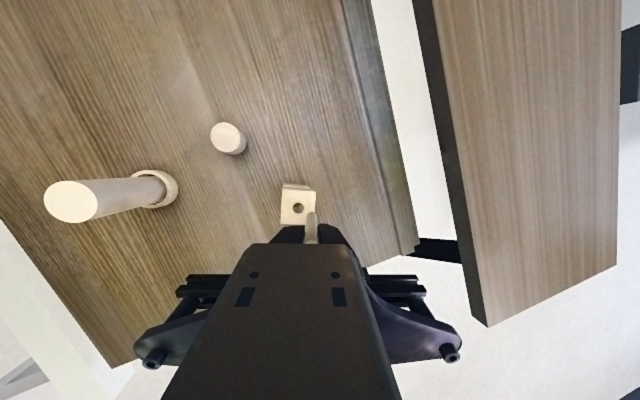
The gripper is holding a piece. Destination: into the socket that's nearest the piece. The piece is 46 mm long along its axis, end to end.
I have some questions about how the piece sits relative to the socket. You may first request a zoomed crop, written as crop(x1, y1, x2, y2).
crop(270, 180, 370, 280)
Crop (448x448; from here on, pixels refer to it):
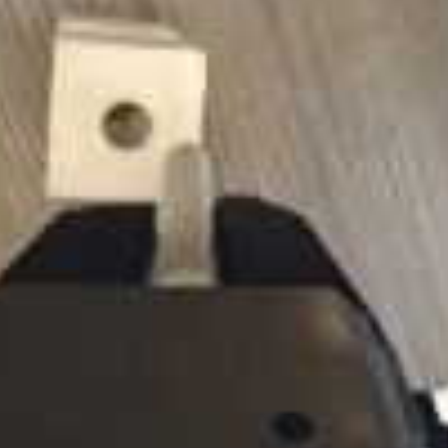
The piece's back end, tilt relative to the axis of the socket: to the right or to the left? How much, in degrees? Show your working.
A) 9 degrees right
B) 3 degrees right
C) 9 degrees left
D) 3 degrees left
Leading end at (186, 163)
30 mm back along its center line: (185, 241)
If it were straight, that would be at (217, 213)
The difference has a component of 31.8 px to the left
At about 6.72 px/mm, that's 31.8 / 6.72 = 4.7 mm
Its back end leans asin(4.7 / 30) = 9° that way, so its leading end points to the right
Final answer: C
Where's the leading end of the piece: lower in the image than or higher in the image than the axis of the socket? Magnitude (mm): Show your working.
Leading end at (186, 163), socket at (126, 126)
Gap along the axis ≈ 12.1 mm
Pushed straight in, it lands at (177, 148)
Its miss has a component of 24.3 px toward the bottom of the picture
Scale that way ≈ 5.04 px/mm
Offset = 24.3 / 5.04 = 4.8 mm
Final answer: lower, 4.8 mm
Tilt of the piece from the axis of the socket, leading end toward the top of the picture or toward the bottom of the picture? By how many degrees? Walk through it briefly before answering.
Leading end at (186, 163)
30 mm back along its center line: (185, 241)
If it were straight, that would be at (217, 213)
The difference has a component of 27.0 px toward the bottom of the picture
At about 6.54 px/mm, that's 27.0 / 6.54 = 4.1 mm
Its back end leans asin(4.1 / 30) = 8° that way, so its leading end points toward the top of the picture
Final answer: up, 8 degrees
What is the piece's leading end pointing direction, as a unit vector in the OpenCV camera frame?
[-0.03, -0.29, 0.96]
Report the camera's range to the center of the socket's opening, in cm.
16.2 cm
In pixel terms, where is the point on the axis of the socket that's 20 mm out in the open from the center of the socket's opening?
(136, 150)
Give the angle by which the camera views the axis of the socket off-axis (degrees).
12 degrees
